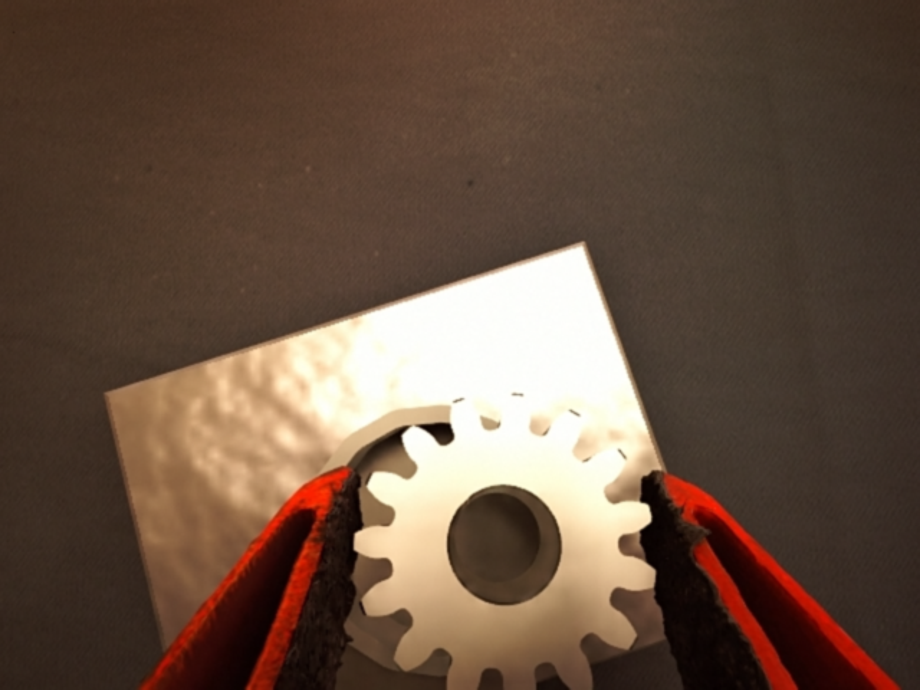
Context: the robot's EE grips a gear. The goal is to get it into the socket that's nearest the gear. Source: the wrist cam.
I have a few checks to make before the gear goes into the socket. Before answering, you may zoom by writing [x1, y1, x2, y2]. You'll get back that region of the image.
[240, 120, 810, 690]
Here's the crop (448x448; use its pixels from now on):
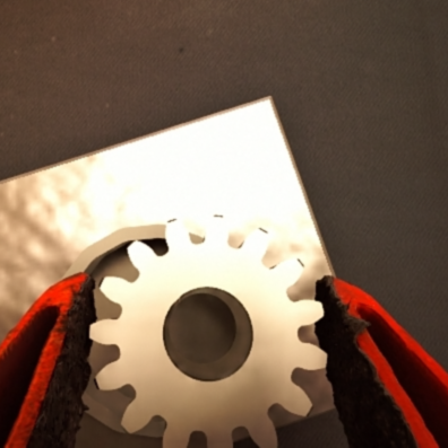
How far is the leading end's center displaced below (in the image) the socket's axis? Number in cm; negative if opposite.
-0.38
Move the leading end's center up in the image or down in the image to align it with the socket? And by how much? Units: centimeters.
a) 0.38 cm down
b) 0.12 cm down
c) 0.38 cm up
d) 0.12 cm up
a
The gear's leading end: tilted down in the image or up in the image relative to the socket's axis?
down
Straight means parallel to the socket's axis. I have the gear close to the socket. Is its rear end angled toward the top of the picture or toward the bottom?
Top
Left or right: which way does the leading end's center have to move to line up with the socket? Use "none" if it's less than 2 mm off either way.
left
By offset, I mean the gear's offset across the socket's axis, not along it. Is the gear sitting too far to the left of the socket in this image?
No
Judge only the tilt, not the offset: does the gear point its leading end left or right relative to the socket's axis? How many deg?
left, 1°
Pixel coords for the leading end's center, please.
[202, 327]
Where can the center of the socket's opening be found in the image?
[150, 327]
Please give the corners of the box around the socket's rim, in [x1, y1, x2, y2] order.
[62, 238, 239, 420]
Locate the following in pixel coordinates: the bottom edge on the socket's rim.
[150, 422]
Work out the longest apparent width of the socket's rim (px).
183 px
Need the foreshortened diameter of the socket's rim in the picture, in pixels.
176 px
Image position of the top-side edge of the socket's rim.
[151, 237]
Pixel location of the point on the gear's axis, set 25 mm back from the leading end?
[207, 332]
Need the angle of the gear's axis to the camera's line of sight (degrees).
3°
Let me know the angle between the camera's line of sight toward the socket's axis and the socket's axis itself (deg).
11°
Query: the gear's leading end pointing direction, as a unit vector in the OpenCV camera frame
[0.02, 0.27, 0.96]
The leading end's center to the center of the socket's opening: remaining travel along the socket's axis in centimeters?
Can't tell exactly from nearly end-on: roughly 1.70 to 3.20 cm. A look from the side would help.
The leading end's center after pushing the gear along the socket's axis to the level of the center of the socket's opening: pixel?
[200, 313]
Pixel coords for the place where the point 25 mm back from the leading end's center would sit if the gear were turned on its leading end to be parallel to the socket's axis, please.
[206, 354]
